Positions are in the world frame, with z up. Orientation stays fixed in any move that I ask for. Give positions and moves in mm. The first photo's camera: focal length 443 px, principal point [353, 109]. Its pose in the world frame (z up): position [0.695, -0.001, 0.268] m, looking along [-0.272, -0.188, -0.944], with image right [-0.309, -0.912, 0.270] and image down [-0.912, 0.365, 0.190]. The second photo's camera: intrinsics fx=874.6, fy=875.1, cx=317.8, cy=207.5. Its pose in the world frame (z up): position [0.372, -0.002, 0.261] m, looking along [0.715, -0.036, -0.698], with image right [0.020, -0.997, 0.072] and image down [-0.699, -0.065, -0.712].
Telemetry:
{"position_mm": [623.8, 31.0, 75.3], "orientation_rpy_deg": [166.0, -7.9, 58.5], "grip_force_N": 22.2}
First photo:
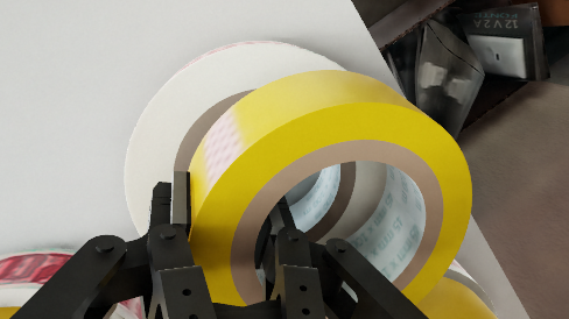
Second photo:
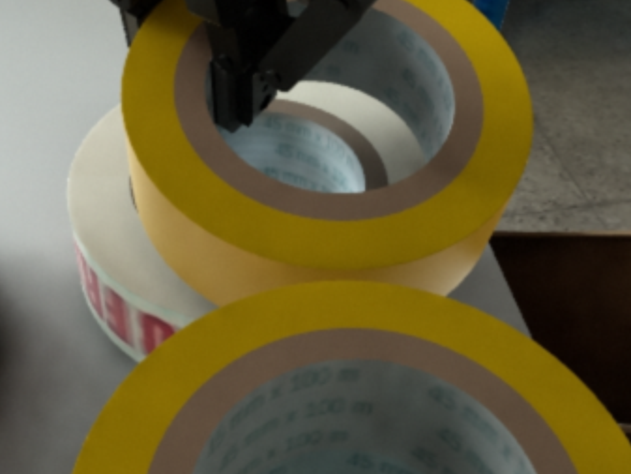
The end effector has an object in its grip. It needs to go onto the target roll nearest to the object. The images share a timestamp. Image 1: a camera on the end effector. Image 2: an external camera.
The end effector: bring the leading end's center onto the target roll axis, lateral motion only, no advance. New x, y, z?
[634.4, 51.2, 75.3]

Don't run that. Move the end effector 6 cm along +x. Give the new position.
[683.8, 31.0, 75.3]
